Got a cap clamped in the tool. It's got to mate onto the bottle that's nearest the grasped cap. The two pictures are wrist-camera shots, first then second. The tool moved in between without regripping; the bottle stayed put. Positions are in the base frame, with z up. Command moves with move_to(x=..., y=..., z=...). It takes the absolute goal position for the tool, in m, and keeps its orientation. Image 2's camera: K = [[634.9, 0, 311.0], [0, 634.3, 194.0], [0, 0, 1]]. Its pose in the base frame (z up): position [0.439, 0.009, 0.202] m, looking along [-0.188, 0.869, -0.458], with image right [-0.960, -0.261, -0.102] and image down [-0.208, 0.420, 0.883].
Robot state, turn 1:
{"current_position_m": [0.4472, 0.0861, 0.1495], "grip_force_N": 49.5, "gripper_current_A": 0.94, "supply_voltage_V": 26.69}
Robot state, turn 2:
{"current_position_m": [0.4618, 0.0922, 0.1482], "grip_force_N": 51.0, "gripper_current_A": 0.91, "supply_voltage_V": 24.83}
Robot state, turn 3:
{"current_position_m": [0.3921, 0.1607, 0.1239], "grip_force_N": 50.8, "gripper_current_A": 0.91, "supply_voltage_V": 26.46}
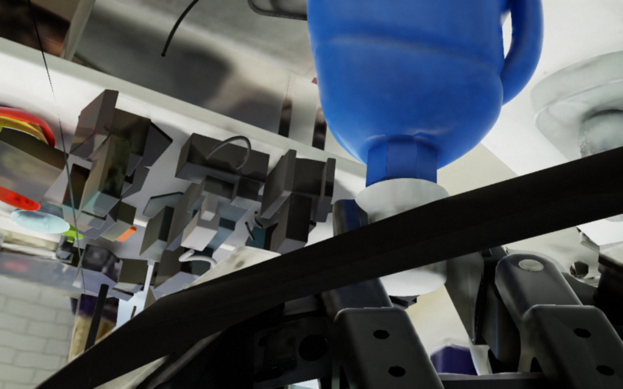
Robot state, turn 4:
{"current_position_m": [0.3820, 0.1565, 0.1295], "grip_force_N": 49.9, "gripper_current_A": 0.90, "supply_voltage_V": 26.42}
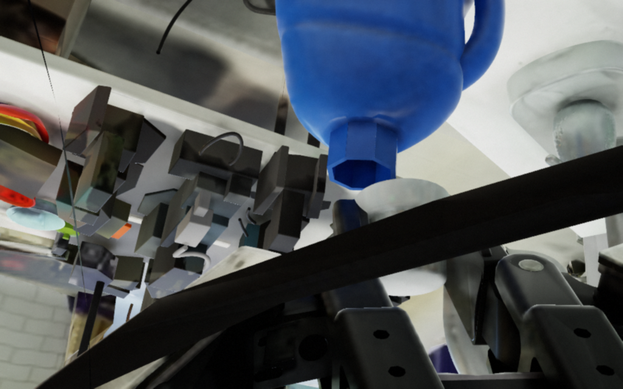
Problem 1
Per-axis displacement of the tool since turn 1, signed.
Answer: [-0.0652, 0.0704, -0.0200]
